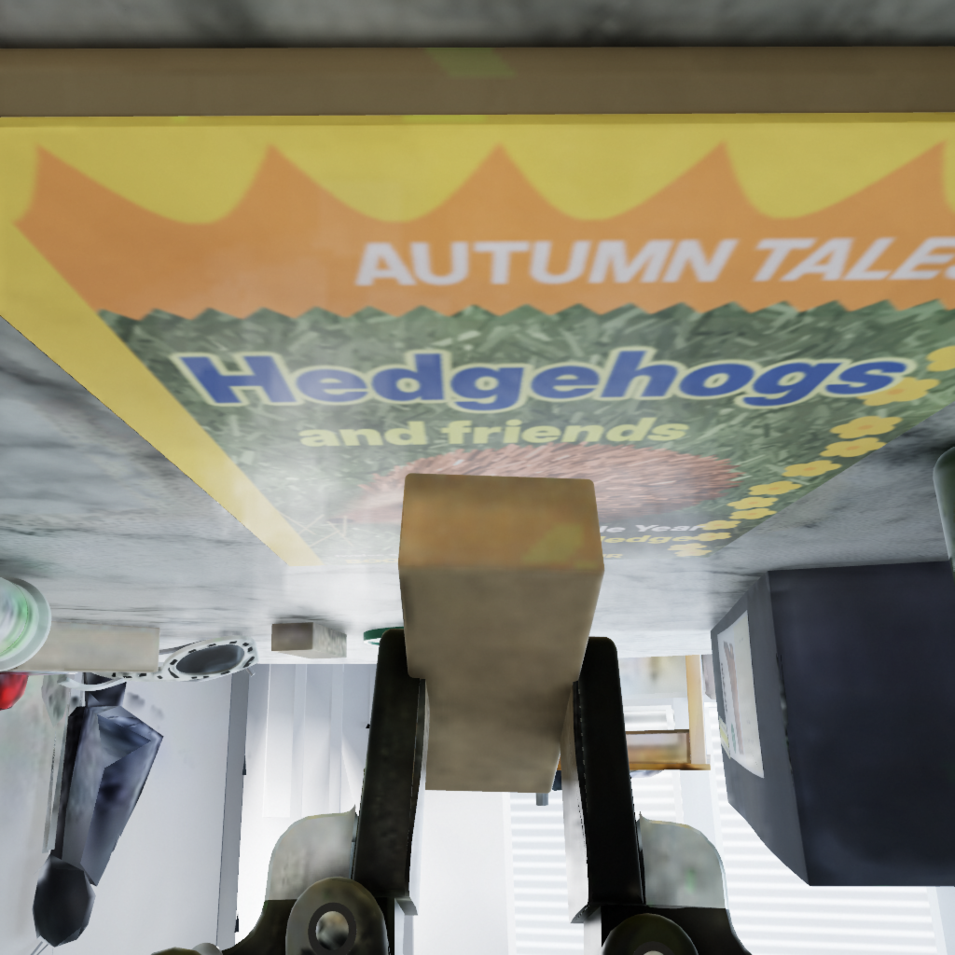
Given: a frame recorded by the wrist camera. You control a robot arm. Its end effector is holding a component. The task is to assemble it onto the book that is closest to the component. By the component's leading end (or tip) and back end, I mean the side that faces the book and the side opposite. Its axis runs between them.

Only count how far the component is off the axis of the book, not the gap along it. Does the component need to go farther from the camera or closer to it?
Farther from the camera, by 14 mm.
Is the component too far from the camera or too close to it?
Too close to the camera, by 14 mm.
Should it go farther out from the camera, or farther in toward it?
Farther out from the camera, 14 mm.
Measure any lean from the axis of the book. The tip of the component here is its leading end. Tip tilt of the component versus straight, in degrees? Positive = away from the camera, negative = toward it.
+24.9°
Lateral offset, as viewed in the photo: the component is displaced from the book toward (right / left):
Left
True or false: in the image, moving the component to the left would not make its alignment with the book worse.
False
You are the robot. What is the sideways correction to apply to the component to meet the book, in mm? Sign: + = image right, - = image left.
+6 mm
